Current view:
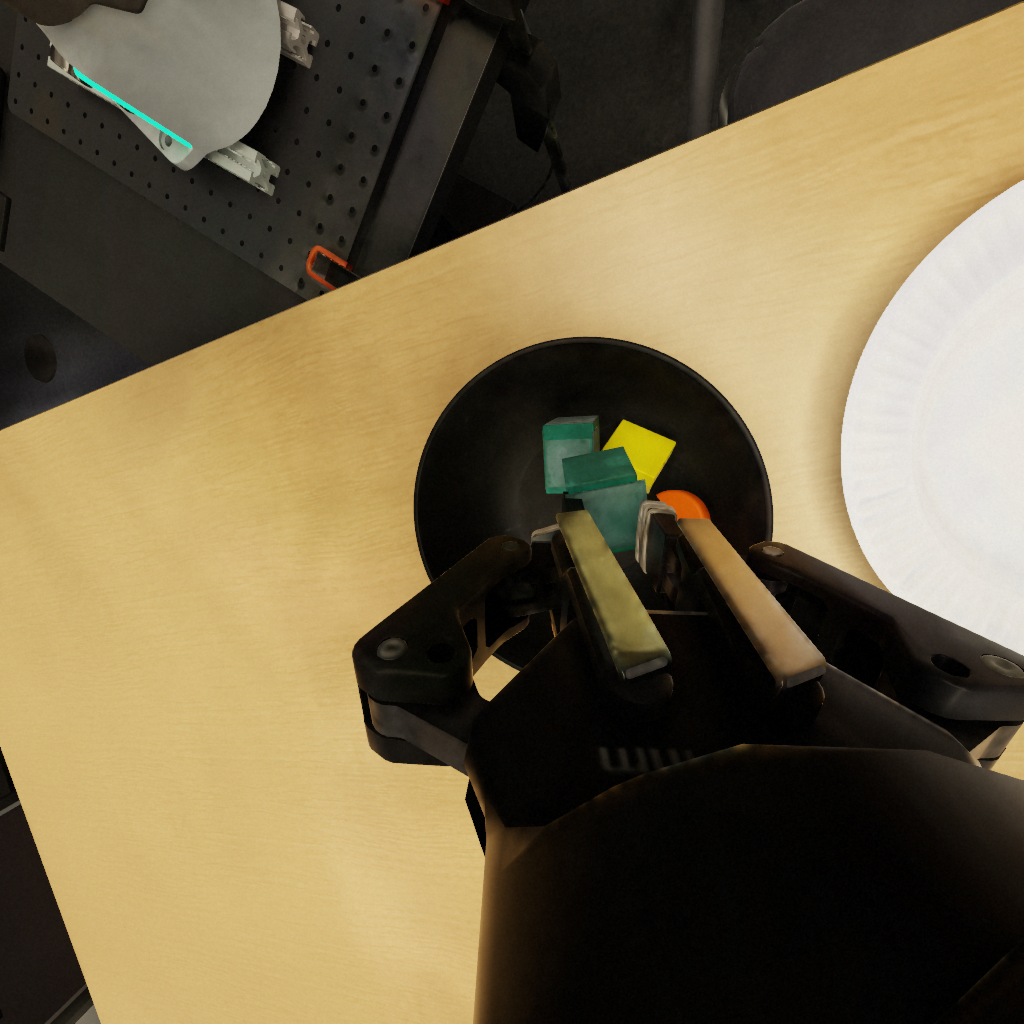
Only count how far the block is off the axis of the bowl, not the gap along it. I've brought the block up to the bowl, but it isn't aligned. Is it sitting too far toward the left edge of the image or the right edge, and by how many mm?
The right edge, 13.4 mm
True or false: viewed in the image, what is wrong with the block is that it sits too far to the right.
True
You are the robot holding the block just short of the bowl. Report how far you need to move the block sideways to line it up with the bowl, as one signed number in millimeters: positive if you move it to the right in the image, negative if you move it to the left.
-13.4 mm
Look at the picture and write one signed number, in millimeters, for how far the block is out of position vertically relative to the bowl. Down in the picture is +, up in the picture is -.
-19.6 mm
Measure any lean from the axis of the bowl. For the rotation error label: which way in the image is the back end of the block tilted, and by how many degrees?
Right, 14°
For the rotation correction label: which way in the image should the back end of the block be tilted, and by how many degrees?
Left, 14°
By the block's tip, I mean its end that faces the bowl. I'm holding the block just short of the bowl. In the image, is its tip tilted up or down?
Up
